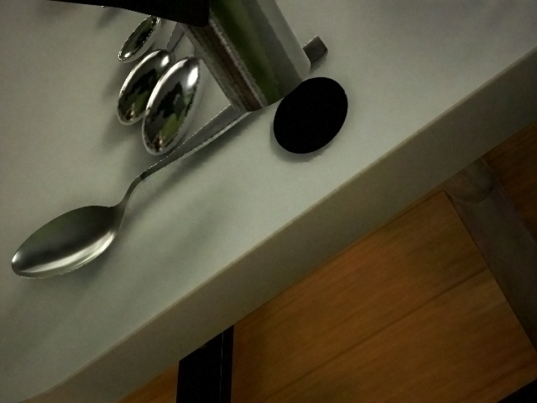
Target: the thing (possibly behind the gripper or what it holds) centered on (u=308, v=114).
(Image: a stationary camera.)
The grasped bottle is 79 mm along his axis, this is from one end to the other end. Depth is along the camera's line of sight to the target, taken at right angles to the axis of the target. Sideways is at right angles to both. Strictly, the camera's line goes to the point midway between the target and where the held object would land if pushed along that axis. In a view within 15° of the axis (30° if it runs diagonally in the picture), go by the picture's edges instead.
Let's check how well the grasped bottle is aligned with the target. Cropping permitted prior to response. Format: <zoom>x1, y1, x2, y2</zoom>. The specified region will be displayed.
<zoom>110, 0, 400, 290</zoom>
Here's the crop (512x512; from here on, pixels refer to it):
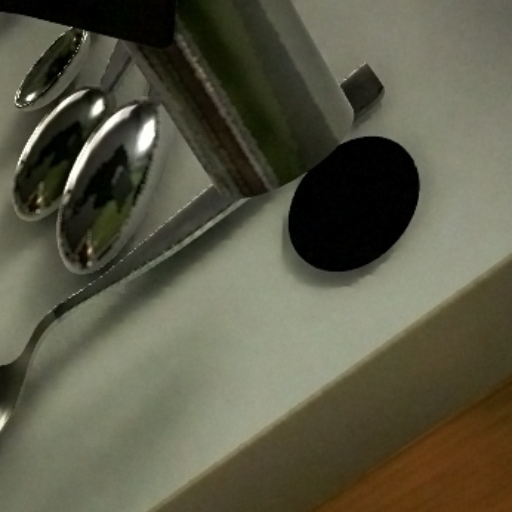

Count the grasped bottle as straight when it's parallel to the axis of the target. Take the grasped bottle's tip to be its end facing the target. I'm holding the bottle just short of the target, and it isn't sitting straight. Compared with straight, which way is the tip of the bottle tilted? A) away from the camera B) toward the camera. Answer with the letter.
B

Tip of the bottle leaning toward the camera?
Yes

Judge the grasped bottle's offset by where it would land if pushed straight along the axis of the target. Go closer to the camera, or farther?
Farther.

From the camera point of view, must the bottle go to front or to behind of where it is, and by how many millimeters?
To behind, 1.6 mm
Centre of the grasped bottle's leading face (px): (283, 148)
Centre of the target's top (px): (350, 202)
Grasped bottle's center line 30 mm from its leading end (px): (209, 24)
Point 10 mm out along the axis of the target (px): (327, 180)
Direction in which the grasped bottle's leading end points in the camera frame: [0.48, 0.72, 0.50]

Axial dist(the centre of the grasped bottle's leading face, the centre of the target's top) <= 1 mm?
No
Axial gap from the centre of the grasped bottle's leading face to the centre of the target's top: 27.6 mm
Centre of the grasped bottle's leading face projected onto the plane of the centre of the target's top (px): (351, 209)
